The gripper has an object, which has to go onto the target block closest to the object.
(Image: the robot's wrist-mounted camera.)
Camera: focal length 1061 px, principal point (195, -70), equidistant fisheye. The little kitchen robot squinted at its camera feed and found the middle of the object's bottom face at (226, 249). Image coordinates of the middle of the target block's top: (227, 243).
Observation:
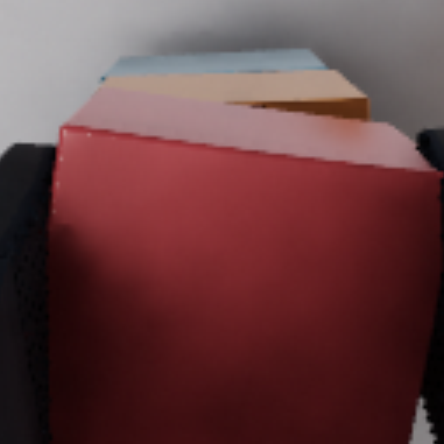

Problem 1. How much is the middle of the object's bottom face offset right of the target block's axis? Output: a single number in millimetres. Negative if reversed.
-0.2
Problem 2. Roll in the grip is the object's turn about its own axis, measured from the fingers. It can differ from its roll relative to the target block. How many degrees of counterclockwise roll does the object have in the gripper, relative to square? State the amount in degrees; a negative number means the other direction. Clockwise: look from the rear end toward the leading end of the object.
-9.0
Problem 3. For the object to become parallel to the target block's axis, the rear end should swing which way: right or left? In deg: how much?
0.3° left
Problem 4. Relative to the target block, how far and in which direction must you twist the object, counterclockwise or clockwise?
Twist it 9.5° counterclockwise.
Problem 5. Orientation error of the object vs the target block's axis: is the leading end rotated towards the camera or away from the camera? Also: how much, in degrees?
1.0° away
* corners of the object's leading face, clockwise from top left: (100, 84), (393, 123), (346, 398), (64, 362)
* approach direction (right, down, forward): [0.02, 0.03, 1.00]
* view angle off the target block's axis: 15.2°
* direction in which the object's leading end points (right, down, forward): [0.01, 0.05, 1.00]
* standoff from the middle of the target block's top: 2.9 mm
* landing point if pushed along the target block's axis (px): (226, 243)
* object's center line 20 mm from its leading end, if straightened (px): (229, 293)
